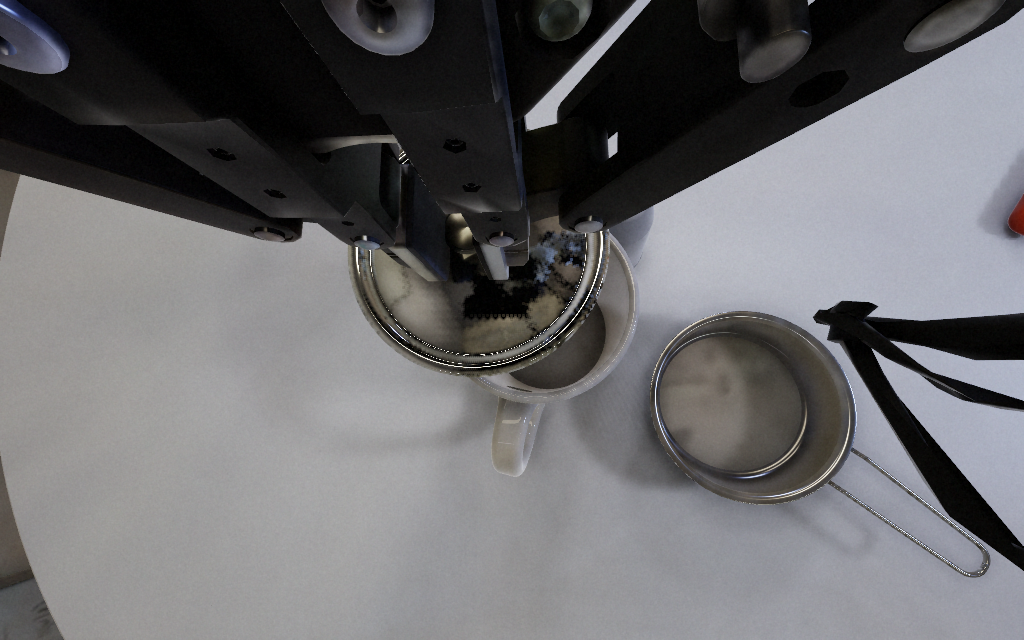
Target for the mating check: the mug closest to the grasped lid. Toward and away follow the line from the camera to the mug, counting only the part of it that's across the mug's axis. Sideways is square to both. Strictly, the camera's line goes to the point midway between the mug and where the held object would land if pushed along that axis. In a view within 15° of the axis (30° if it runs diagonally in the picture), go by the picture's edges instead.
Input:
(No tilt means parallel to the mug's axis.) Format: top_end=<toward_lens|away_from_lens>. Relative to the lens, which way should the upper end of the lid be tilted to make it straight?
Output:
top_end=away_from_lens
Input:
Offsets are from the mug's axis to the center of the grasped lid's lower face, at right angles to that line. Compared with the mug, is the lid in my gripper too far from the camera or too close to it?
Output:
It's too far from the camera.
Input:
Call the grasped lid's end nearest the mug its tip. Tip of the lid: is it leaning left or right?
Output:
Left.
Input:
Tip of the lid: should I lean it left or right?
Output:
Right.
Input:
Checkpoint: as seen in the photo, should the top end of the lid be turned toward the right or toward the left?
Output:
left
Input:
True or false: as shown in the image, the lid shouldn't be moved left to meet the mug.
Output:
True
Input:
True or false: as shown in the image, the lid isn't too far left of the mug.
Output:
False
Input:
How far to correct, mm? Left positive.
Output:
-9.0 mm
